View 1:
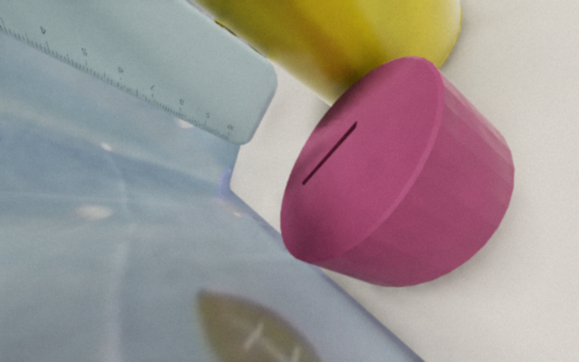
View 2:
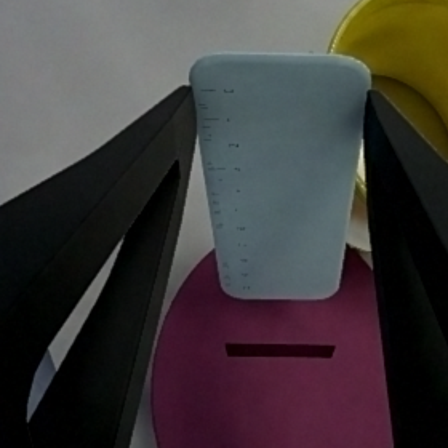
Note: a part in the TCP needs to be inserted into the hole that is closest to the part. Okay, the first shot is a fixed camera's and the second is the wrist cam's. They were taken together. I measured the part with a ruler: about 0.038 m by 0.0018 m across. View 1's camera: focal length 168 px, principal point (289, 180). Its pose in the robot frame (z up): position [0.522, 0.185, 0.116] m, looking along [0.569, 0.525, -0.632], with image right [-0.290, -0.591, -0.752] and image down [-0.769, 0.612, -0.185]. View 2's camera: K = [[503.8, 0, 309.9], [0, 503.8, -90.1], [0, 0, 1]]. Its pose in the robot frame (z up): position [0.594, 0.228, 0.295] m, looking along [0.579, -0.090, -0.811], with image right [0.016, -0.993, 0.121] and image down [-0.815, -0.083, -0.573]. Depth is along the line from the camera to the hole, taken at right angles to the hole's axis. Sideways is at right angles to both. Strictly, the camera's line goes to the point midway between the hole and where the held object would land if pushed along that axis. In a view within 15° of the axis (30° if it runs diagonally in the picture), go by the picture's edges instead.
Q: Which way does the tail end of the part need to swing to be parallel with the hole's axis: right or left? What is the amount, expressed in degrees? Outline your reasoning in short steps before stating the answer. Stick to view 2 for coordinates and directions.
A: Leading end at (279, 297)
50 mm back along its center line: (279, 225)
If it were straight, that would be at (277, 214)
The difference has a component of 2.4 px right
At about 3.61 px/mm, that's 2.4 / 3.61 = 0.7 mm
Its tail end leans asin(0.7 / 50) = 1° that way, so its leading end points left
So: left, 1 degree
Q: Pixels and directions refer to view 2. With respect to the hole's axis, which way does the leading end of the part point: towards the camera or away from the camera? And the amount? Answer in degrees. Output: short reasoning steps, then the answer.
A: Leading end at (279, 297)
50 mm back along its center line: (279, 225)
If it were straight, that would be at (277, 214)
The difference has a component of 10.8 px towards the camera
At about 3.72 px/mm, that's 10.8 / 3.72 = 2.9 mm
Its tail end leans asin(2.9 / 50) = 3° that way, so its leading end points away from the camera
So: away, 3 degrees
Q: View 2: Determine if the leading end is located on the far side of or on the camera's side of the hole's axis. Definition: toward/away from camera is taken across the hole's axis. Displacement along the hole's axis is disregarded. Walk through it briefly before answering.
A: View 2: leading end at (279, 297), hole at (279, 350)
View 1: leading end at (262, 118), hole at (325, 158)
Let g be the gap along the axis, d the offset away from view 2's camera, and s the offset to the right in view 2
s ≈ 0.6 mm
In view 2 it looks 13.1 mm out along the axis: 0.31 g + 0.95 d = 13.1
In view 1 it looks 31.3 mm out along the axis: 0.91 g + 0.38 d - 0.13 s = 31.3
Solving: g = 33.3 mm, d = 2.9 mm
So: far side
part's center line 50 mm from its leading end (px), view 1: (120, 36)
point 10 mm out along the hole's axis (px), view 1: (307, 148)
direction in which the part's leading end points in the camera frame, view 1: [0.85, 0.39, 0.34]
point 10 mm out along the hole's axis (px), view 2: (279, 338)
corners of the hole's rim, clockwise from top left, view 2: (224, 343), (334, 345), (335, 358), (223, 356)
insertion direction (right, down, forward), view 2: [-0.02, 0.86, 0.51]
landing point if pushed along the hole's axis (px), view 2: (281, 340)
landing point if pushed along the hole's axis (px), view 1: (325, 154)
